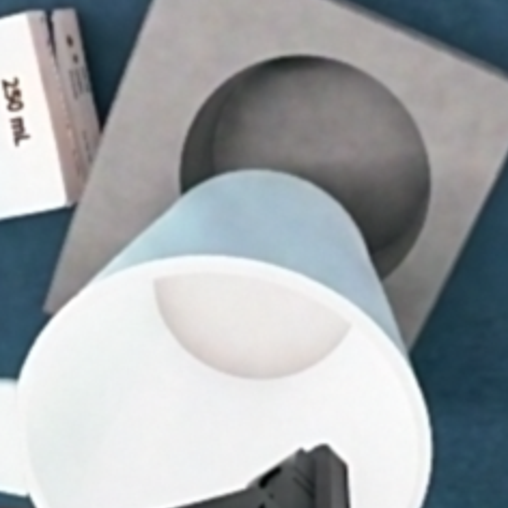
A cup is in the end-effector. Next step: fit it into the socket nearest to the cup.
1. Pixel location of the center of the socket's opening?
(302, 183)
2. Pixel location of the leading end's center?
(258, 280)
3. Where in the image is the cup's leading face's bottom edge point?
(261, 381)
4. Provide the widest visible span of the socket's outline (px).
255 px
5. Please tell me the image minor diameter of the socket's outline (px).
245 px
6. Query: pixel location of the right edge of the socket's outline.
(431, 186)
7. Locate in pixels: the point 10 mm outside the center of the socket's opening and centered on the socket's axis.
(296, 190)
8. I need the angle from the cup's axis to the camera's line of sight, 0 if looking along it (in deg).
20°
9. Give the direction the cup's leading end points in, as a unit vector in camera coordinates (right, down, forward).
[-0.01, -0.21, 0.98]
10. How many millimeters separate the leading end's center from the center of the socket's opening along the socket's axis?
Unclear from nearly end-on: roughly 0 to 16 mm. A side view would settle it.
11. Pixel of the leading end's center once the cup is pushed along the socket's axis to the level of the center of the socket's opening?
(261, 275)
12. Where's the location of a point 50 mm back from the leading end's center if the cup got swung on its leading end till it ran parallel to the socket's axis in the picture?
(215, 344)
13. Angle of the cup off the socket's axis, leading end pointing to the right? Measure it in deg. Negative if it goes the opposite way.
-7
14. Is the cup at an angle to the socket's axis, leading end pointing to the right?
No
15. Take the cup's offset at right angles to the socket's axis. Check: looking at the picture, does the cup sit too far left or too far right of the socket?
Too far left
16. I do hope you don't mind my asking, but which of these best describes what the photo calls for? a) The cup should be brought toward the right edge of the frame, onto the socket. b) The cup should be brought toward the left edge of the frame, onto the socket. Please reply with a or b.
a
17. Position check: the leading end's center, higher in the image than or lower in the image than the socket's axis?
Lower
